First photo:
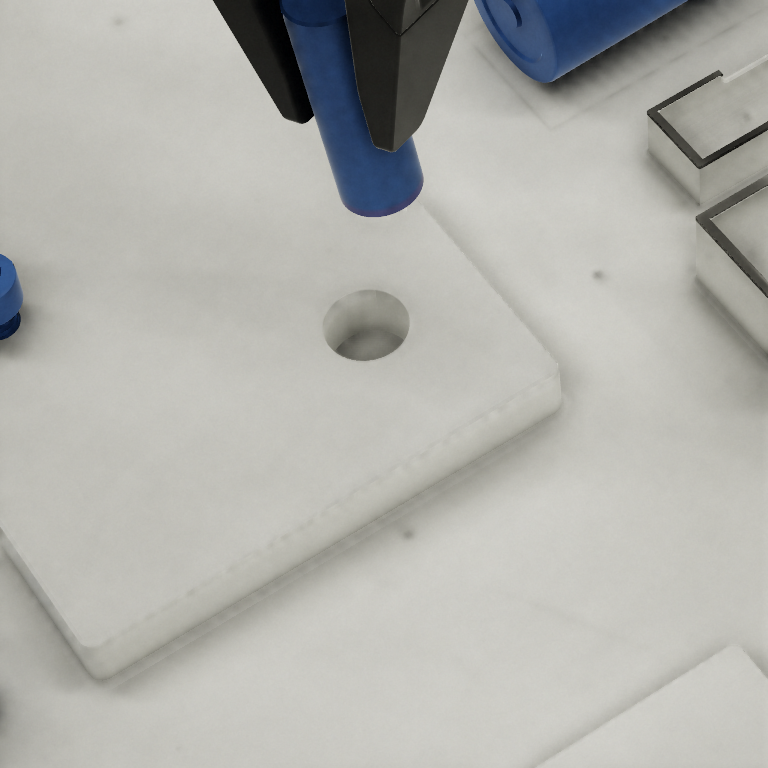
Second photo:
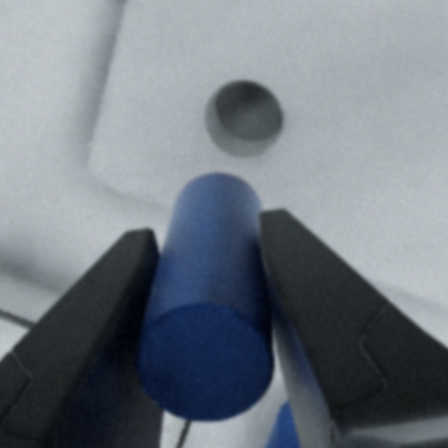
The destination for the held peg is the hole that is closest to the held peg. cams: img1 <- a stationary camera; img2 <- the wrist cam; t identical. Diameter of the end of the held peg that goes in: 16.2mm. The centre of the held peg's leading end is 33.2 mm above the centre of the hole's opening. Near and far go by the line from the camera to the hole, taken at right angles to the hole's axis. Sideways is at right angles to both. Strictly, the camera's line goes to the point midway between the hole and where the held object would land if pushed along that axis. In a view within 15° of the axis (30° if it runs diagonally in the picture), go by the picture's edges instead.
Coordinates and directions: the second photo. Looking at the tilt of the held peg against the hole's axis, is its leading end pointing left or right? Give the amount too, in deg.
Left, 8°
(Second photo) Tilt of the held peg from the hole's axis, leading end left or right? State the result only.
Left
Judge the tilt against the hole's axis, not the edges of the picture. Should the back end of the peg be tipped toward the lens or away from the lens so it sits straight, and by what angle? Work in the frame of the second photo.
Away from the lens, 4°
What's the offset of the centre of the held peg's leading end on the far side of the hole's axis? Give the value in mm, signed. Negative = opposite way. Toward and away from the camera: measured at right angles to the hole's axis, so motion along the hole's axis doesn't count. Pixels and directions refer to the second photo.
8.5
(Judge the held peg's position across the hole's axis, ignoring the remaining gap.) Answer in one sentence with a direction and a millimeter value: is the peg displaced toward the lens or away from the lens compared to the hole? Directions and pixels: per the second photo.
It is displaced 8.5 mm away from the lens.
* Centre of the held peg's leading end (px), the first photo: [382, 187]
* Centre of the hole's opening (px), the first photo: [365, 324]
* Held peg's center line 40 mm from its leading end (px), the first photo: [334, 33]
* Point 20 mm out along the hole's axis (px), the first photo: [355, 262]
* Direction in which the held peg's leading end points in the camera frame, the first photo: [0.21, 0.63, 0.75]
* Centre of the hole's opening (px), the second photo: [243, 119]
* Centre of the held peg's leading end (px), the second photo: [218, 215]
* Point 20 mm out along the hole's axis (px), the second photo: [229, 143]
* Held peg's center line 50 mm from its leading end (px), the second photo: [210, 365]
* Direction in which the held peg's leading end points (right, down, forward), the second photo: [0.08, -0.43, 0.90]
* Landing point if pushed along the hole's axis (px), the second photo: [243, 162]
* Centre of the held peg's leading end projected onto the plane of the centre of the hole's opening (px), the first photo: [397, 292]
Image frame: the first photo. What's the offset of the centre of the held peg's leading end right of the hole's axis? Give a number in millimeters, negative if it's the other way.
7.0
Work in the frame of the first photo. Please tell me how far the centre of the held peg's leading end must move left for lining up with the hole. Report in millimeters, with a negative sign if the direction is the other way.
7.0
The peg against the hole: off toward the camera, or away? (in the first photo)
away
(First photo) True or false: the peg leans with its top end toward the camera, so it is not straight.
False
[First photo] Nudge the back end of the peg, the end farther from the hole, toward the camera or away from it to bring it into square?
Toward the camera
